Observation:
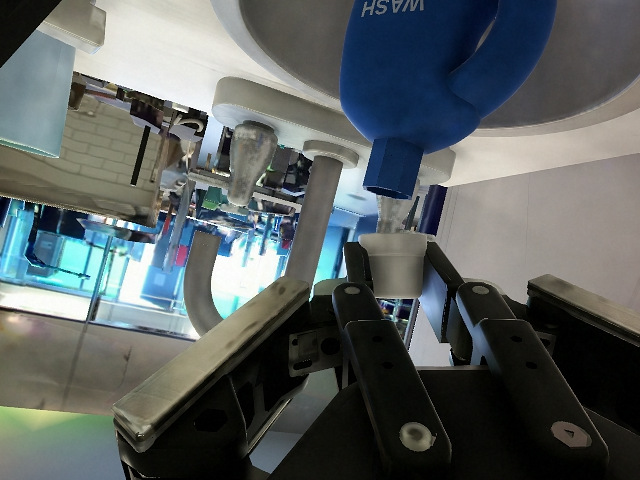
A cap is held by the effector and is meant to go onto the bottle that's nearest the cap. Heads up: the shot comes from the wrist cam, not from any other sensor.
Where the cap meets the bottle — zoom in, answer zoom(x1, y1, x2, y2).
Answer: zoom(290, 170, 480, 360)
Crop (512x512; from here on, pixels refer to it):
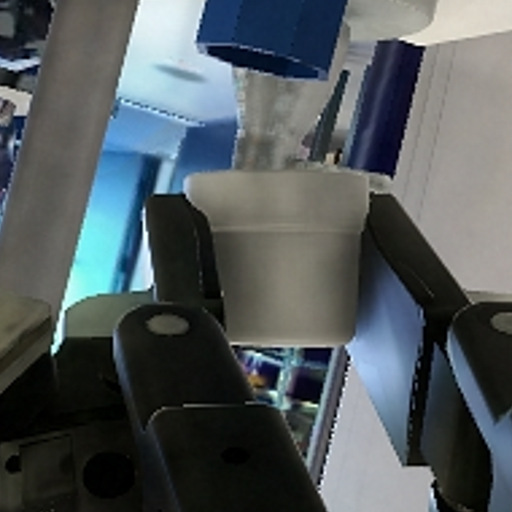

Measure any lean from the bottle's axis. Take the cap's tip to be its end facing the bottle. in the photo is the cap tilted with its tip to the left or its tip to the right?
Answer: left

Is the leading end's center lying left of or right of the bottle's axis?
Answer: right

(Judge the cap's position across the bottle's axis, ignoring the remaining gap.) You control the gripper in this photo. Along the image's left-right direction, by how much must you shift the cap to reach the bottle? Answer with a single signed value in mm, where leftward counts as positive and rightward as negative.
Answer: +5.6 mm

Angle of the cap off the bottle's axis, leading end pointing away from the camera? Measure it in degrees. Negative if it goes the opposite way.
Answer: 0

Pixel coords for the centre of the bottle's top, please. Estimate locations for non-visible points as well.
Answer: (261, 63)

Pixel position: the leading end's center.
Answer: (275, 176)

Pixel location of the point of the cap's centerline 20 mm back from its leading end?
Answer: (275, 320)

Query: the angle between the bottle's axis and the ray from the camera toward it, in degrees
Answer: 80°

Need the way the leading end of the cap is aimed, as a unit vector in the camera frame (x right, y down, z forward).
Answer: [0.01, -1.00, 0.07]

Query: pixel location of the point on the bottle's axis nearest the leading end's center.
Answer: (236, 167)

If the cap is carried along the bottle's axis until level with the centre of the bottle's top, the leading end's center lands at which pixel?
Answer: (301, 71)
